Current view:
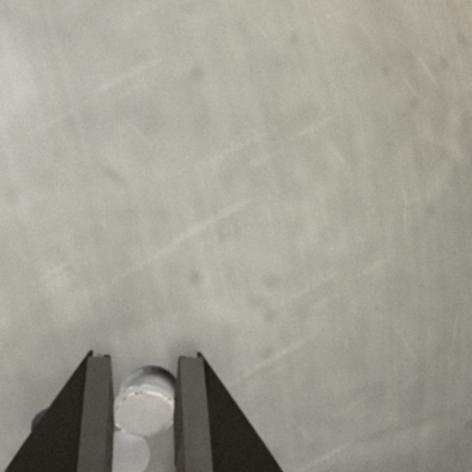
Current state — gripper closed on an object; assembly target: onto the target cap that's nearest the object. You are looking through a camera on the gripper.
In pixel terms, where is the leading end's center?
(144,409)
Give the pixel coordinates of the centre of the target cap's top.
(150,397)
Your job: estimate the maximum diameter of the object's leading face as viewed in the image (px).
64
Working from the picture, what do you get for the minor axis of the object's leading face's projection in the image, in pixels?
48
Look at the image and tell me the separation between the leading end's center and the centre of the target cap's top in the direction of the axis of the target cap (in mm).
4.2
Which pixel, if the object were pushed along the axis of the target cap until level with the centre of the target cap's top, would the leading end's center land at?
(143,403)
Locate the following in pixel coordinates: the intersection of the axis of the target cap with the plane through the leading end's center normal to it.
(151,403)
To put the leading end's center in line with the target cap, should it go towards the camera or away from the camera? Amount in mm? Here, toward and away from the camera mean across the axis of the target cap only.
1.7 mm towards
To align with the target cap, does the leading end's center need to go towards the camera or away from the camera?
towards
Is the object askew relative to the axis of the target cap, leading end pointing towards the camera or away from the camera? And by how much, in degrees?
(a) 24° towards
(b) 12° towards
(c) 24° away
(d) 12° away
b
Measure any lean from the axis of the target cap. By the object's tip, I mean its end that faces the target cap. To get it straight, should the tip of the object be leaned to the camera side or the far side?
Lean it 12° to the far side.
